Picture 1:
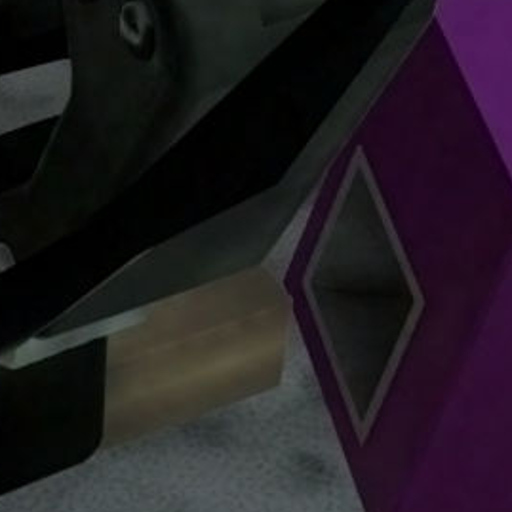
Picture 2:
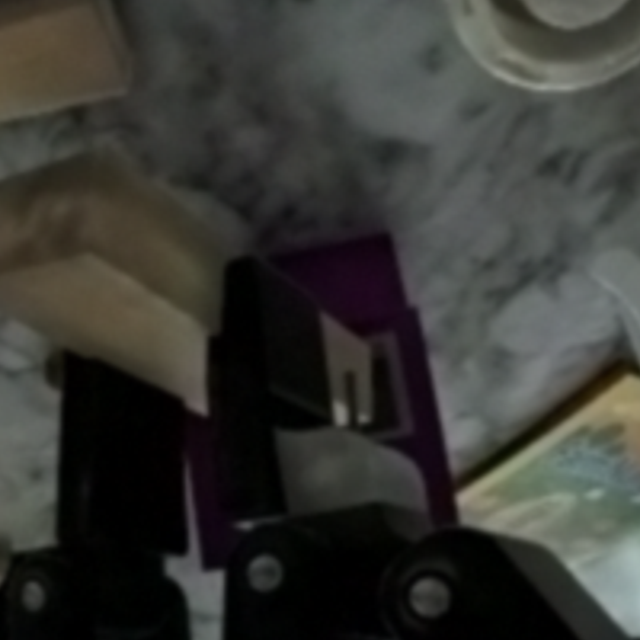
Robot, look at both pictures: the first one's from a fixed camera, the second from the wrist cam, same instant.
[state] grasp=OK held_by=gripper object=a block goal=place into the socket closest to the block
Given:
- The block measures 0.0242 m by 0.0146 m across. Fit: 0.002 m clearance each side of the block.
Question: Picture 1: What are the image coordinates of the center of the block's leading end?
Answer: [236, 278]
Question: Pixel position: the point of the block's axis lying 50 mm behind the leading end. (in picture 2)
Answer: [146, 296]
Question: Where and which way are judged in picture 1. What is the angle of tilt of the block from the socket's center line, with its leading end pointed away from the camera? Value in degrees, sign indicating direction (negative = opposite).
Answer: 7
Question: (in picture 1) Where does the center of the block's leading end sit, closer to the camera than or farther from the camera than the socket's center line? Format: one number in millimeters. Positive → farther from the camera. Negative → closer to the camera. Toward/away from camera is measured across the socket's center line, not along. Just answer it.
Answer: 0
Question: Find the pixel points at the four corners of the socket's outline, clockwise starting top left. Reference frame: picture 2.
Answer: [249, 366], [384, 340], [400, 428], [263, 452]
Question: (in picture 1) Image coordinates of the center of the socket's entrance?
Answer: [360, 291]
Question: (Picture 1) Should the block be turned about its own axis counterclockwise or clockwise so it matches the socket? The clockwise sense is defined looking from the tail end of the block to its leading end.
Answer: Counterclockwise
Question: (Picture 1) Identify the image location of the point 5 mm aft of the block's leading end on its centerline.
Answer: [200, 290]
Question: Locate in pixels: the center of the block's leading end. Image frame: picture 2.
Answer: [312, 393]
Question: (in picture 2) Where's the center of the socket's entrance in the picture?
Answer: [324, 397]
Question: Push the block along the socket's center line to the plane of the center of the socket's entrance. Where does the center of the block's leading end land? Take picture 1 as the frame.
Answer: [361, 296]
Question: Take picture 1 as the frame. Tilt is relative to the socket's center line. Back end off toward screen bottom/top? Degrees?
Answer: Toward screen bottom, 25°
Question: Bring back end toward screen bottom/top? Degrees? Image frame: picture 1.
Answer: Toward screen top, 25°
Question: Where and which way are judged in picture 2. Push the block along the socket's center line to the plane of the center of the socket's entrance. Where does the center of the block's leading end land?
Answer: [320, 397]
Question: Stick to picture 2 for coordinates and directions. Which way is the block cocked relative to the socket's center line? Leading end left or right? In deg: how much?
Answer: Right, 22°
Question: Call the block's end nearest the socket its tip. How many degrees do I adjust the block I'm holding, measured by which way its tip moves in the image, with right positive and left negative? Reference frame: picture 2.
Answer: -22°
